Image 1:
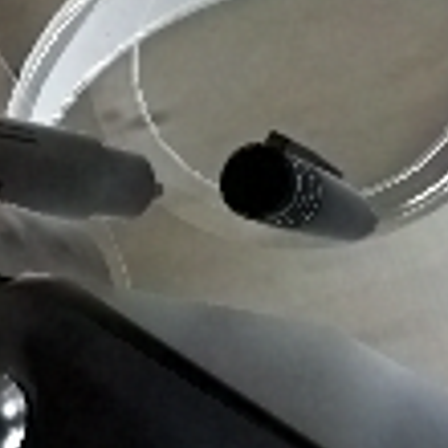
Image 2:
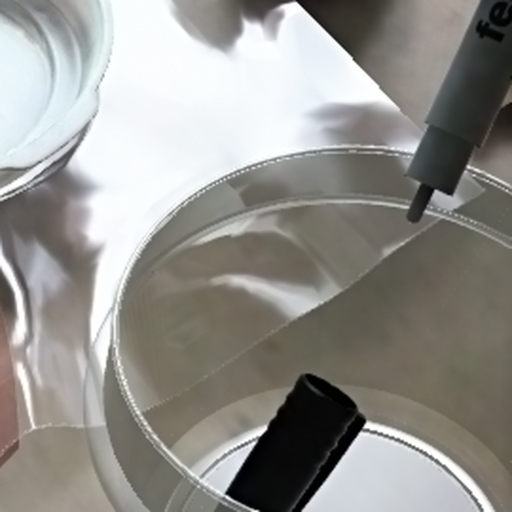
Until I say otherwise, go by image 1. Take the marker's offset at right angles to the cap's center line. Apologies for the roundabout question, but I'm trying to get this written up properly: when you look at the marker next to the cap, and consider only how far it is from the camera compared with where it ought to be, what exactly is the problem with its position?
It's too close to the camera
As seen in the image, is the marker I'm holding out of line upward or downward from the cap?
downward
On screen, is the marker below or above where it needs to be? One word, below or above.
below
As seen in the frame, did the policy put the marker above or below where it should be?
Below
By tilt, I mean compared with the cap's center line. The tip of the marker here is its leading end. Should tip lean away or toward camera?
away
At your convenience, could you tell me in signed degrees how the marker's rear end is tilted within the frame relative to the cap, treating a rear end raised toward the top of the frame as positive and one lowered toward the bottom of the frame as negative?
-5°
